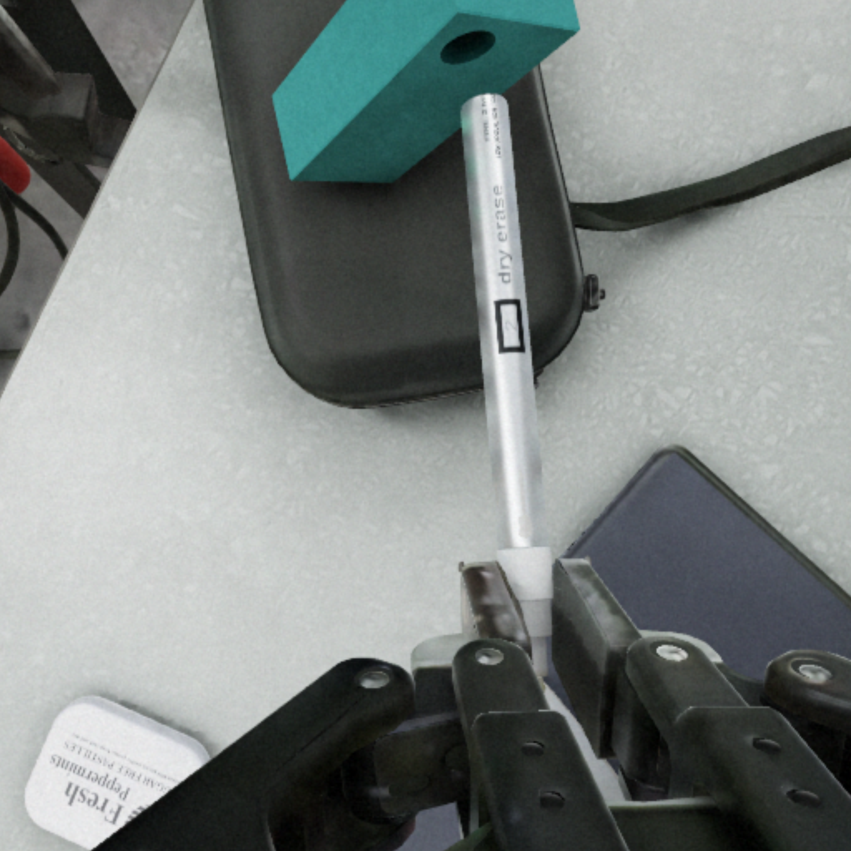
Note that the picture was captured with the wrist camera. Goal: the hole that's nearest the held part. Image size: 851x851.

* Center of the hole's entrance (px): (467, 47)
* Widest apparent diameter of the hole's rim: 58 px
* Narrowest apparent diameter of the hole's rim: 27 px
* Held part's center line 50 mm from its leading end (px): (503, 322)
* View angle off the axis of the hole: 63°
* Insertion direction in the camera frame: [-0.21, -0.98, 0.02]
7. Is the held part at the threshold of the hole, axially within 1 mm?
No
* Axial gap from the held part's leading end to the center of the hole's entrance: 12.1 mm
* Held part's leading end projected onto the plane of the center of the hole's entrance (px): (471, 52)
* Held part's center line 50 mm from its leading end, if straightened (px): (532, 324)
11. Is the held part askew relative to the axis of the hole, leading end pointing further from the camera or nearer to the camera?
Further
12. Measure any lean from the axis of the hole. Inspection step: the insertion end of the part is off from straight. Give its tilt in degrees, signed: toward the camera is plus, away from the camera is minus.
-8°
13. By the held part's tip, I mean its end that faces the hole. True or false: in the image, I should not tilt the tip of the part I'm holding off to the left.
False
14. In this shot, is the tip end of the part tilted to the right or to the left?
It's tilted to the right.
